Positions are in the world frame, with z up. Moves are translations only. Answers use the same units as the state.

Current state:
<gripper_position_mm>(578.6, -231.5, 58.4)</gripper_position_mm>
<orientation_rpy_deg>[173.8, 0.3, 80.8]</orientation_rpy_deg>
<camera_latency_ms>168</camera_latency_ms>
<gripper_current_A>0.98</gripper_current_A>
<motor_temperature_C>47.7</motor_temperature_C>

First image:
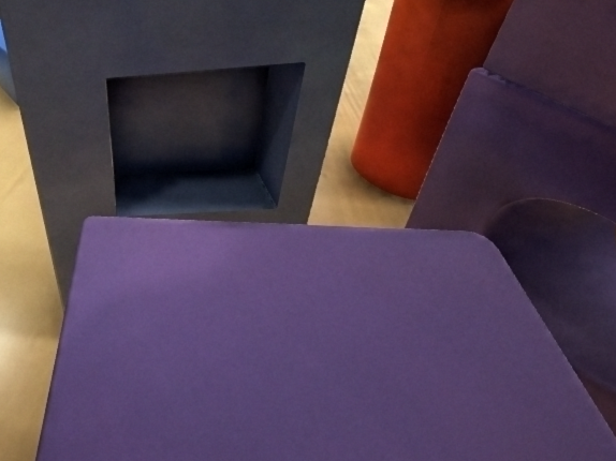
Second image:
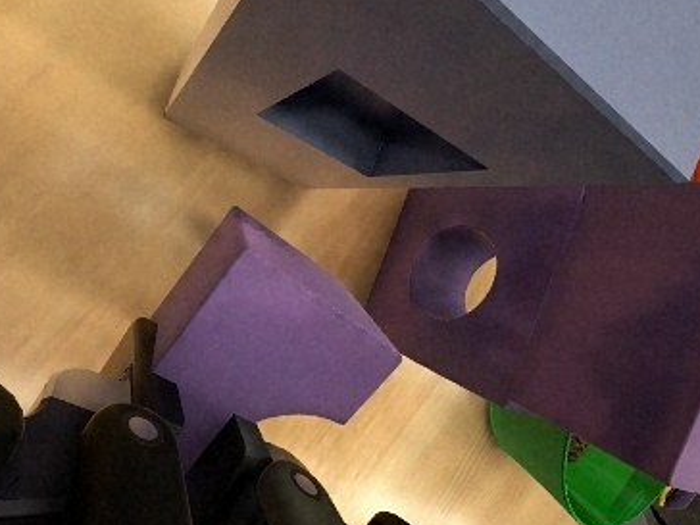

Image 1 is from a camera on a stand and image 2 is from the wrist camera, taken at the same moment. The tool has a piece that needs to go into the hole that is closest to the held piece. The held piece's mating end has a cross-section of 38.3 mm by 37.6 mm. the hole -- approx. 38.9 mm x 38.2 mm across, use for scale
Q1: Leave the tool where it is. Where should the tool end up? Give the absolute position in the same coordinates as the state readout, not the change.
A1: (578.6, -231.5, 58.4)
